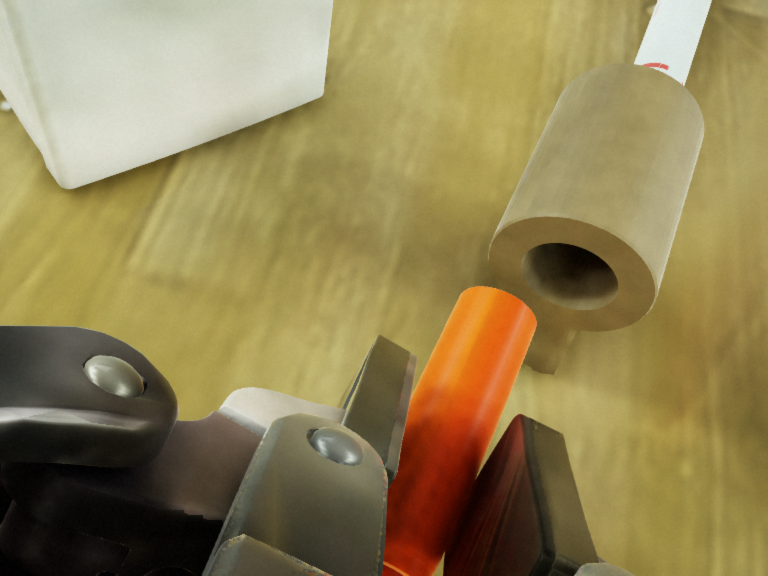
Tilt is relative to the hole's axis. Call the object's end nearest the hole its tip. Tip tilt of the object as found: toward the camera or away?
As found, the tip is tilted 4° toward the camera.
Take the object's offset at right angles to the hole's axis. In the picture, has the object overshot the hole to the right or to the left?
It has overshot to the left.
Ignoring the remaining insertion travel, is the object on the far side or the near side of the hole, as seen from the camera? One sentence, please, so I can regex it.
It is on the far side.
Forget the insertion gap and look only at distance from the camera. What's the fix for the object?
Move it toward the camera.
